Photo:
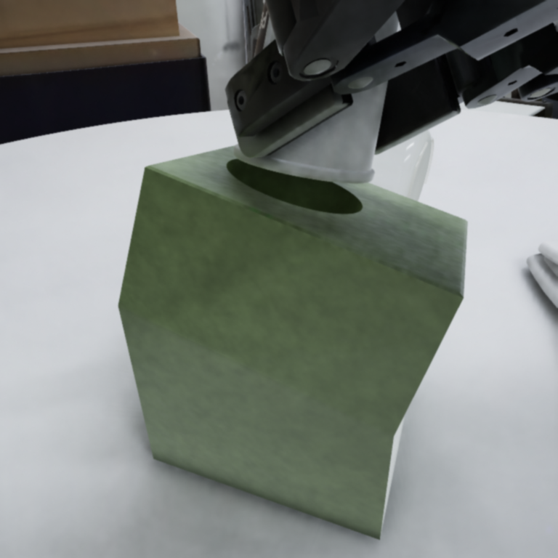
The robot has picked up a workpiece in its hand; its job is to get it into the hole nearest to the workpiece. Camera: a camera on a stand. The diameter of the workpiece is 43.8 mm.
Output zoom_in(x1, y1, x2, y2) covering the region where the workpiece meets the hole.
zoom_in(140, 30, 430, 320)
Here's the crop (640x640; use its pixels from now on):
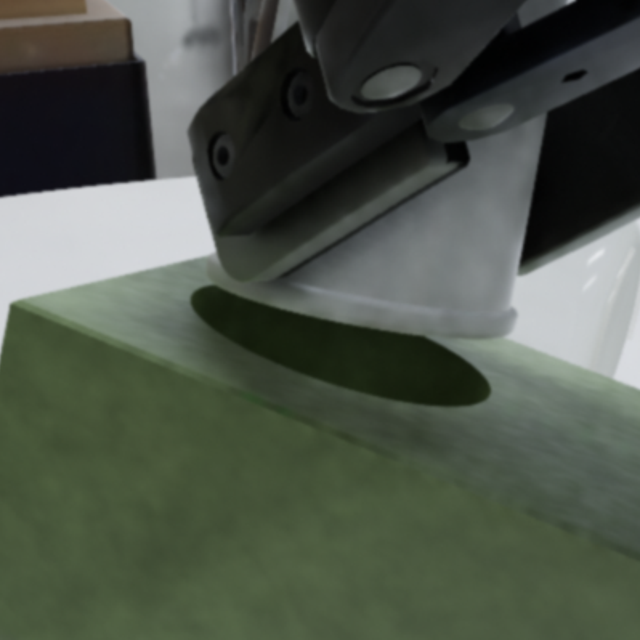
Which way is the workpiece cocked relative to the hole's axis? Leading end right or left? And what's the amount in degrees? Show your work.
Leading end at (358, 307)
10 mm back along its center line: (372, 235)
If it were straight, that would be at (380, 237)
The difference has a component of 7.9 px left
At about 7.27 px/mm, that's 7.9 / 7.27 = 1.1 mm
Its rear end leans asin(1.1 / 10) = 6° that way, so its leading end points right
So: 6° right
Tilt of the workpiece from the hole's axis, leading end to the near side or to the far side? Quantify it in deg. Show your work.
If it were straight, the workpiece would be seen about 78° from end-on
It's seen about 82° from end-on
Its rear end leans 82 - 78 = 4° to the far side, so its leading end points to the near side
So: 4° to the near side
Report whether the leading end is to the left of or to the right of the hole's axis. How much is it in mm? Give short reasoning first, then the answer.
Leading end at (358, 307), hole at (342, 340)
Gap along the axis ≈ 5.3 mm
Pushed straight in, it lands at (346, 342)
Its miss has a component of 4.5 px right
Scale that way ≈ 7.01 px/mm
Offset = 4.5 / 7.01 = 0.6 mm
So: 0.6 mm right
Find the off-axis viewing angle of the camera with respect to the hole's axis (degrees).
76
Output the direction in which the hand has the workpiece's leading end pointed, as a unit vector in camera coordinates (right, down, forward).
[-0.19, 0.92, 0.33]
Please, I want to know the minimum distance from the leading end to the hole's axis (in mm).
0.6
